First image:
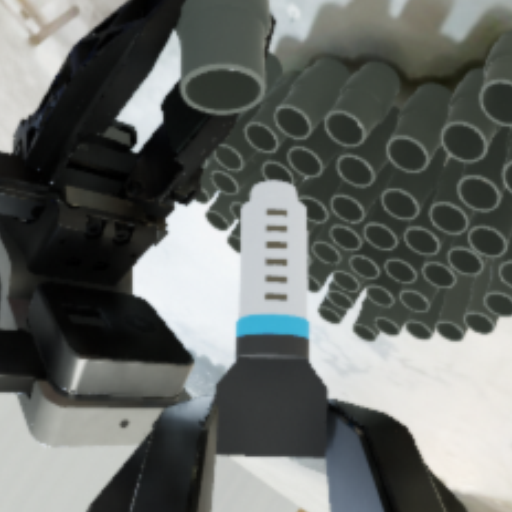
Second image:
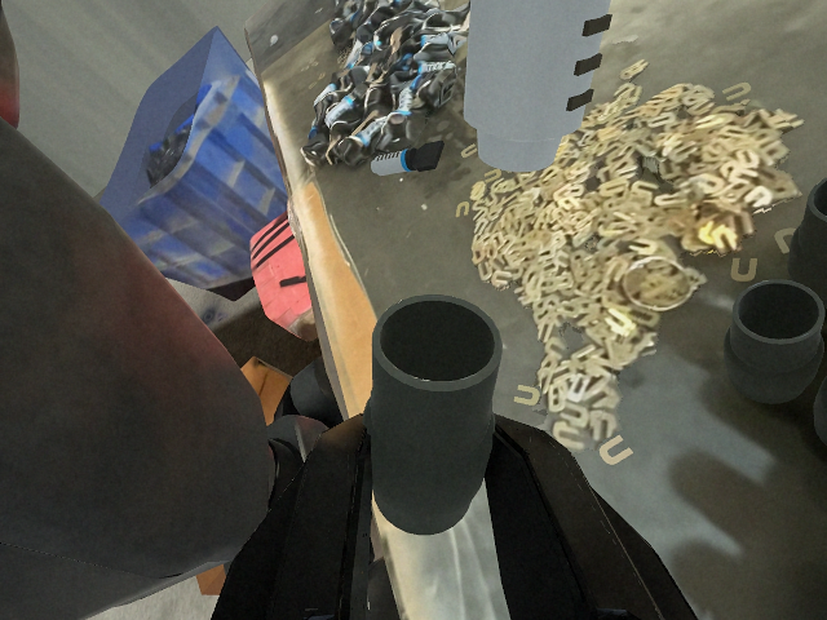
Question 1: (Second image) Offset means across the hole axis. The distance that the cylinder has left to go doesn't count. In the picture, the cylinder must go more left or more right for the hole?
More left
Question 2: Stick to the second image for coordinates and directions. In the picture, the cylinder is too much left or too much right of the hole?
Too much right
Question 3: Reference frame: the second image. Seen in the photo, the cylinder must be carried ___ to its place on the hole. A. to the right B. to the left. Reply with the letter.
B
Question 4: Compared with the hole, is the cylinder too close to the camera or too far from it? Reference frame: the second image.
Too far
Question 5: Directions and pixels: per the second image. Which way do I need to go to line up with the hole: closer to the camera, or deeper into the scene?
Closer to the camera.
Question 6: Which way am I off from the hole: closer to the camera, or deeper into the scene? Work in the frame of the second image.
Deeper into the scene.
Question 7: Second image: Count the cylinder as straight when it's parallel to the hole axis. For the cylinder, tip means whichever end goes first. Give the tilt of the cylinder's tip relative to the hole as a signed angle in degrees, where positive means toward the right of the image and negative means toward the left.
+1.5°
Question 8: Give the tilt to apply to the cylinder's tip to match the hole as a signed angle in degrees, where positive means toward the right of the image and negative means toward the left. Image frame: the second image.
-1.5°
